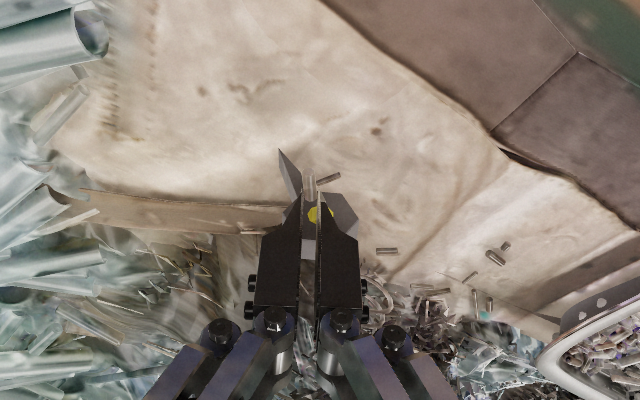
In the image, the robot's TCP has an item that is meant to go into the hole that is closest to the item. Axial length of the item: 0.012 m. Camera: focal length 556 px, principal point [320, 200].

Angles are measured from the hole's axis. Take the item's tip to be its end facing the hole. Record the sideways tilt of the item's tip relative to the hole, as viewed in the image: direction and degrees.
Right, 6°
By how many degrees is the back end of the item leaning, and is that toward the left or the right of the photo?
6°, toward the left.
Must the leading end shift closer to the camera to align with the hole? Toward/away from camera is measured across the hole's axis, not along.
No
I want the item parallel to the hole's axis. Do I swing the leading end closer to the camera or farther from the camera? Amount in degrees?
Farther, 3°
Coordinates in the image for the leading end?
[311, 198]
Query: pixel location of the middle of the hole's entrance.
[320, 215]
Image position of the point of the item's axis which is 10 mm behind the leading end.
[308, 176]
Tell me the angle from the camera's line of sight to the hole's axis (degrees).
43°
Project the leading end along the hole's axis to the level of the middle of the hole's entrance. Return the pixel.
[310, 235]
